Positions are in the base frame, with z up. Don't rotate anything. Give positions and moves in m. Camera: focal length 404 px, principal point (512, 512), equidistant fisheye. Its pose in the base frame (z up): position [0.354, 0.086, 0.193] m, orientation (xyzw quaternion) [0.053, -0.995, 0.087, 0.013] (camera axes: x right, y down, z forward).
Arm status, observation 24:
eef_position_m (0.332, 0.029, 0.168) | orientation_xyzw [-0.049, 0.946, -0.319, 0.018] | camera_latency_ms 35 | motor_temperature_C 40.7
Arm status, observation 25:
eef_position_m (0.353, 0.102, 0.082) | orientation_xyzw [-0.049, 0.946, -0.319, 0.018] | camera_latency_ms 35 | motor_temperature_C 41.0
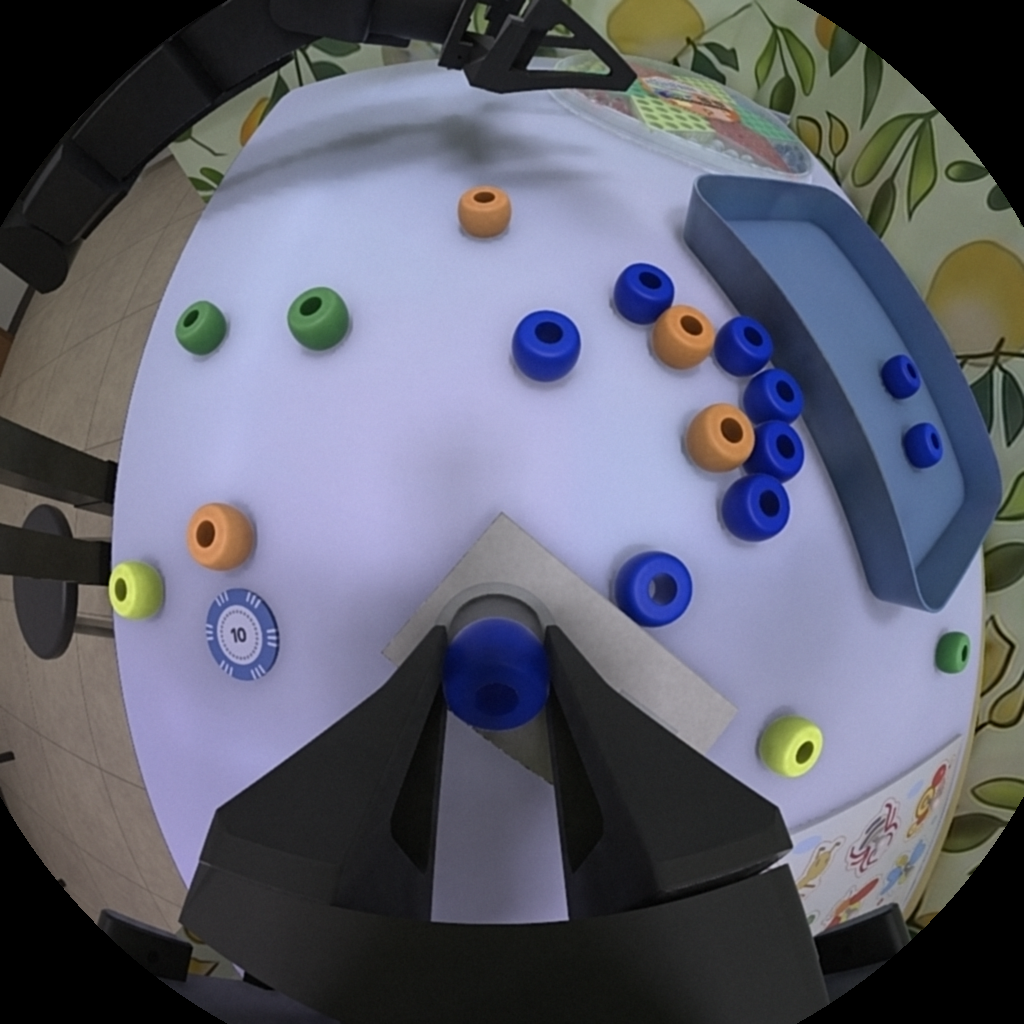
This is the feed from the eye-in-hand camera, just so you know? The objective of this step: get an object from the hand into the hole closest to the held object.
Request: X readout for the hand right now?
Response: 0.353 m
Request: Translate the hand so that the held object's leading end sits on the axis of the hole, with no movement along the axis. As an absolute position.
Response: (0.353, 0.102, 0.082)
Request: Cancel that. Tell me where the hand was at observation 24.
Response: (0.332, 0.029, 0.168)
